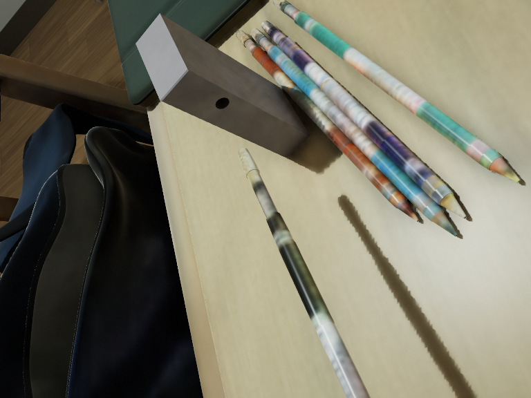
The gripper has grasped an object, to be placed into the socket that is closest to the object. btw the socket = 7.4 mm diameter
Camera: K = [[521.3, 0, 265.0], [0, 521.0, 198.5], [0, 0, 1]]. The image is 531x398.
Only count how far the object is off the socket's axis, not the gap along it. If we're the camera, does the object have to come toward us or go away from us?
toward us
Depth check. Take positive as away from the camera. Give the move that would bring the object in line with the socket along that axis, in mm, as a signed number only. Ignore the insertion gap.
-6.8
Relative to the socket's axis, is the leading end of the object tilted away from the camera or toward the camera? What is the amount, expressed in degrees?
Away, 3°
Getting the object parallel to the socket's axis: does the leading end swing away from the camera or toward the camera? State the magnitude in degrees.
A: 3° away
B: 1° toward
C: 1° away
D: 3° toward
D
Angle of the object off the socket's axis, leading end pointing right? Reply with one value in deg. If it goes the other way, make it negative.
1
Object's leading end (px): [242, 151]
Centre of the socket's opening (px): [222, 103]
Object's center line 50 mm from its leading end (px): [280, 232]
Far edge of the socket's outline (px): [224, 107]
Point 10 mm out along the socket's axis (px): [229, 116]
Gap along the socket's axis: 27.1 mm
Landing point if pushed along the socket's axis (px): [222, 113]
